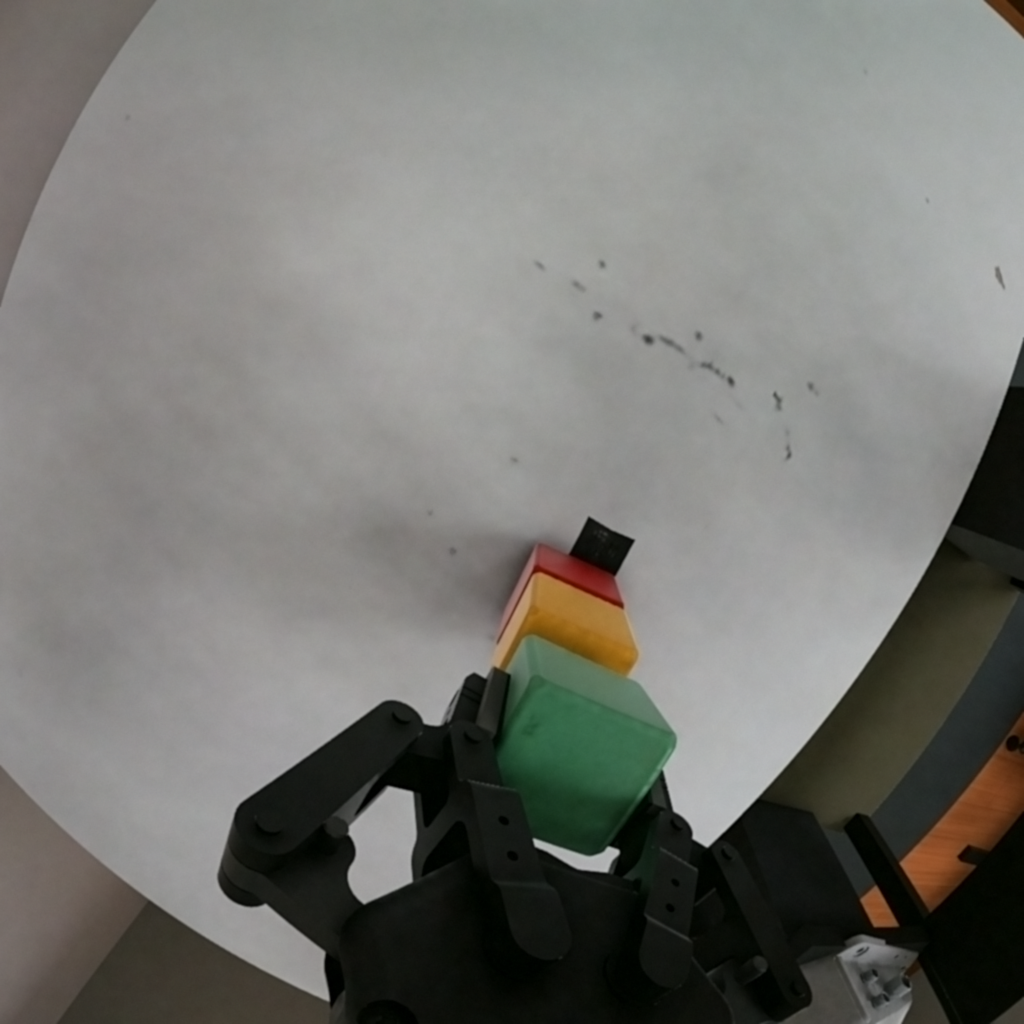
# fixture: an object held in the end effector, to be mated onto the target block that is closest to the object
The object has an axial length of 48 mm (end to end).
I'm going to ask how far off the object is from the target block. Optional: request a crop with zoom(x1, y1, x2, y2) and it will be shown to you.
zoom(390, 540, 760, 910)
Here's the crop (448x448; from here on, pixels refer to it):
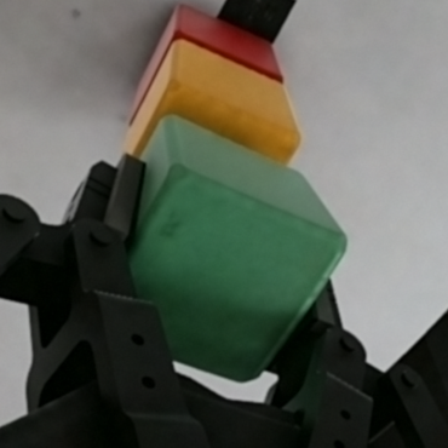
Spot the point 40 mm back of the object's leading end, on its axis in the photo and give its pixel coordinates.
(214, 275)
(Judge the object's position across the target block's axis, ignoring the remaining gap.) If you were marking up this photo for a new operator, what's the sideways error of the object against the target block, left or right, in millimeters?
Left, 2.0 mm
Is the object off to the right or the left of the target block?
It's off to the left.
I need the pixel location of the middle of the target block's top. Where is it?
(205, 171)
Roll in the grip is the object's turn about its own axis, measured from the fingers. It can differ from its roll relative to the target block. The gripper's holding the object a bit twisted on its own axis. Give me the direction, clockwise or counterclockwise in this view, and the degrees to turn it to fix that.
Clockwise, 2°
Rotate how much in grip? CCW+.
-2°
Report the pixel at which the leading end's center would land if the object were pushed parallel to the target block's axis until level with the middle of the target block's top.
(199, 179)
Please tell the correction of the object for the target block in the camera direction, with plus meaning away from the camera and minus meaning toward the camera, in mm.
-3.0 mm
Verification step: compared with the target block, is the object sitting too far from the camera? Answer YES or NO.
YES
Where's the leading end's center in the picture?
(199, 209)
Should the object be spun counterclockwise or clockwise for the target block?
Counterclockwise
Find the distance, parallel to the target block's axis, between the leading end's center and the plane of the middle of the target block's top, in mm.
18.3 mm
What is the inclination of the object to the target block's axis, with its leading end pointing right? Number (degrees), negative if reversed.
-6
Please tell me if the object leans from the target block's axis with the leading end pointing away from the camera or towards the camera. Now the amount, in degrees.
Away, 9°
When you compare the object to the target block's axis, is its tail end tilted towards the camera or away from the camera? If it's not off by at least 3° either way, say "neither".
Towards
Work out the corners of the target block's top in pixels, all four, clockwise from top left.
(171, 82), (304, 140), (236, 247), (110, 197)
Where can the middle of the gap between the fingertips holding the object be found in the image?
(204, 232)
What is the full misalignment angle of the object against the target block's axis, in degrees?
11°
